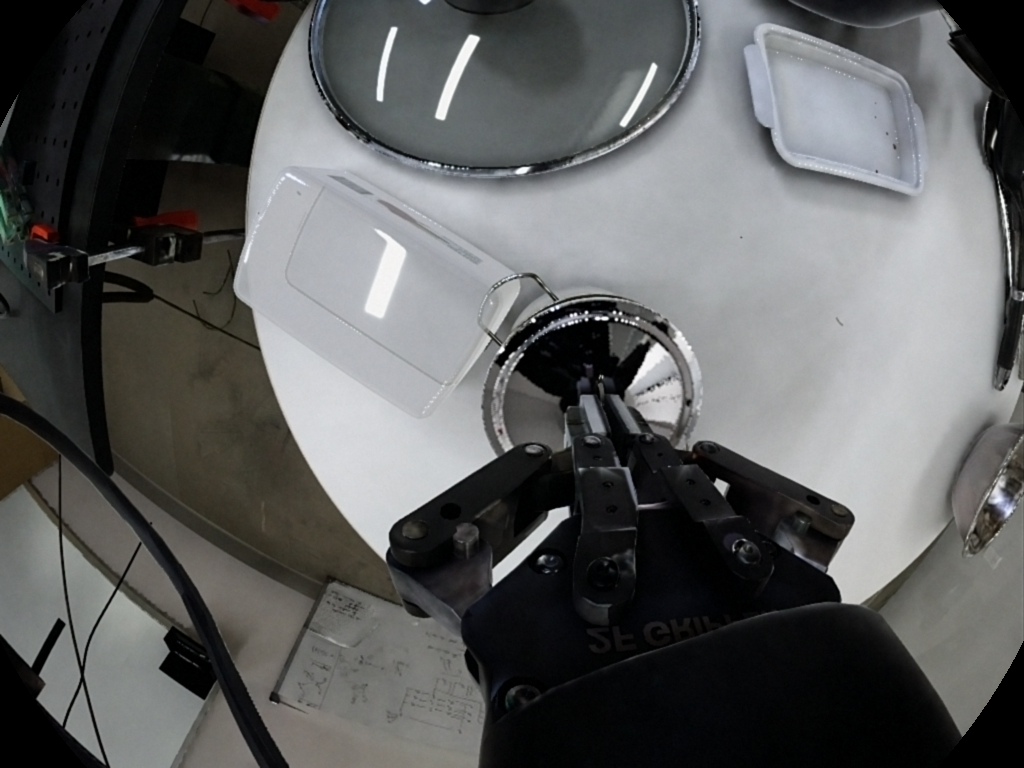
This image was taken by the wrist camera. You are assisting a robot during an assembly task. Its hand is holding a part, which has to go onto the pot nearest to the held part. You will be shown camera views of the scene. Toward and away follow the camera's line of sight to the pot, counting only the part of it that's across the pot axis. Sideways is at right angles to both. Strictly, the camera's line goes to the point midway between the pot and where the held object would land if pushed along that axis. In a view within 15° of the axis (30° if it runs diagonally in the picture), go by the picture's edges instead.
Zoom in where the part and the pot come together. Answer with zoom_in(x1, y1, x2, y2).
zoom_in(320, 180, 750, 610)
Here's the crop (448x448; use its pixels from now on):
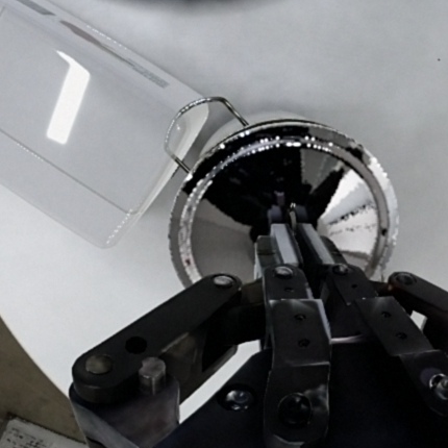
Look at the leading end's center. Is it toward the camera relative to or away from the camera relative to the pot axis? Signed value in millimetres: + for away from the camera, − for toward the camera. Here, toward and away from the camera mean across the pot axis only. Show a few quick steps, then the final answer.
Leading end at (286, 238), pot at (285, 231)
Gap along the axis ≈ 5.8 mm
Pushed straight on, it lands at (284, 232)
Its miss has a component of 1.3 px away from the camera
Scale that way ≈ 2.07 px/mm
Offset = 1.3 / 2.07 = 0.6 mm
So: 0.6
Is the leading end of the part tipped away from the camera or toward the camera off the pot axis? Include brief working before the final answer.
If it were straight, the part would be seen about 26° from end-on
It's seen about 30° from end-on
Its back end leans 30 - 26 = 4° away from the camera, so its leading end points toward the camera
So: toward
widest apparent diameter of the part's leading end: 231 px
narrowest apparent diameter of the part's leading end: 202 px
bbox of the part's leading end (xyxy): [168, 122, 396, 328]
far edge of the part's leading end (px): (312, 322)
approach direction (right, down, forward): [0.06, -0.36, 0.93]
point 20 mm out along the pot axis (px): (291, 251)
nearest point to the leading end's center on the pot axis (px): (287, 237)
